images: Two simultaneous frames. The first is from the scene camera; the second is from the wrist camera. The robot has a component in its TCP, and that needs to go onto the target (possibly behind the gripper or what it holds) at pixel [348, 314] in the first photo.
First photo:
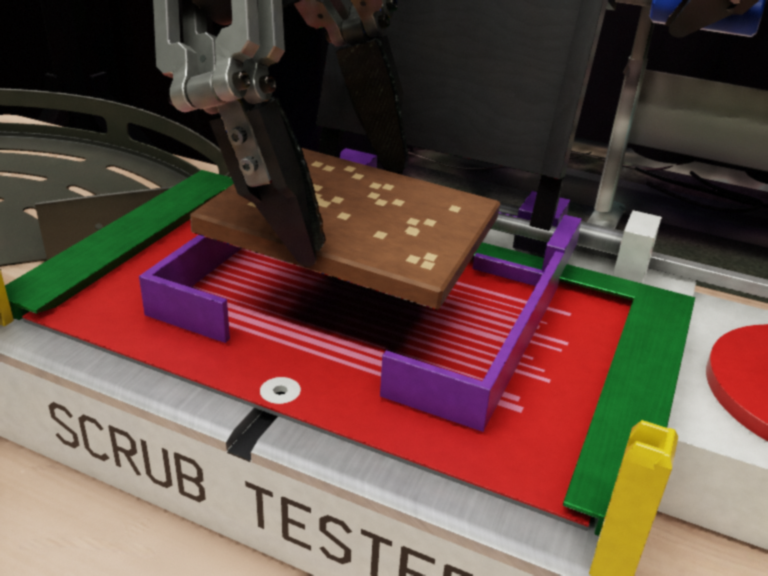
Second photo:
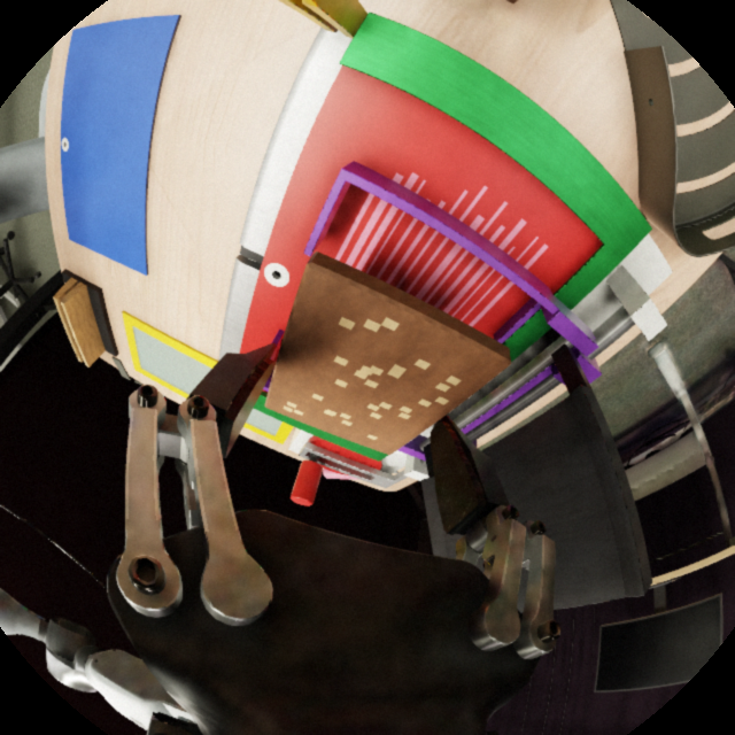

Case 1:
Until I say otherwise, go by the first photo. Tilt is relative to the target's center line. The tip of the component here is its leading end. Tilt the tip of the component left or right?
Right
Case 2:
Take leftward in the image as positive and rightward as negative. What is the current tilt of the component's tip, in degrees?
3°
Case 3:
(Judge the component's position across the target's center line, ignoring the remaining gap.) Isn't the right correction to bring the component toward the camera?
Yes
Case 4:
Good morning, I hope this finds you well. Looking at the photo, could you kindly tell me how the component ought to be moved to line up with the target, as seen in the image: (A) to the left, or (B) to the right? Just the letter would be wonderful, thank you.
A
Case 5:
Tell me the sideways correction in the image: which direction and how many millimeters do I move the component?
Left, 0.7 mm
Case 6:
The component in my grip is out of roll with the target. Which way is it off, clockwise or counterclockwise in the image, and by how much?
Counterclockwise, by 3°.
